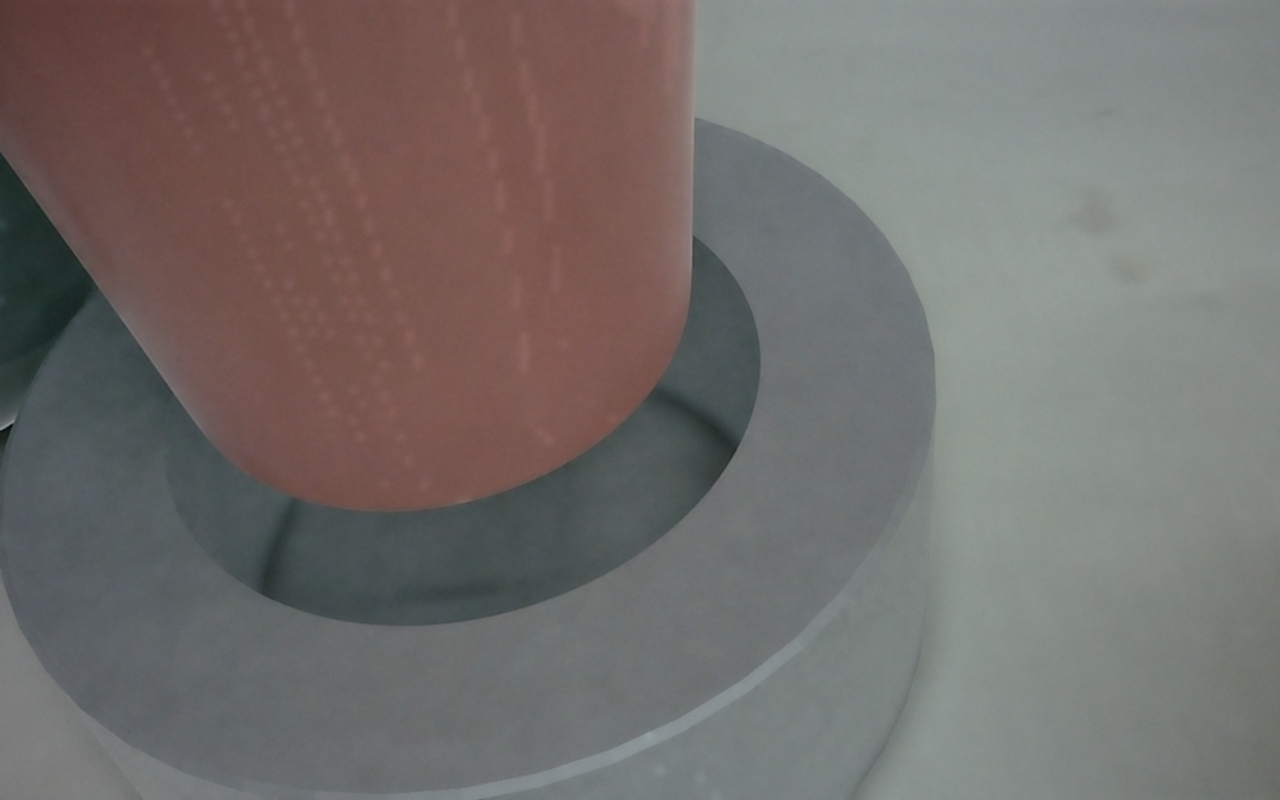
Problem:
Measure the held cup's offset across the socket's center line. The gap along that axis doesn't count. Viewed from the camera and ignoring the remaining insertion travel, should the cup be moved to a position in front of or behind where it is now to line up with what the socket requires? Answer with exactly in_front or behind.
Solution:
in_front
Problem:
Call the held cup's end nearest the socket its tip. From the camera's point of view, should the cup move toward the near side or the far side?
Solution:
Toward the near side.
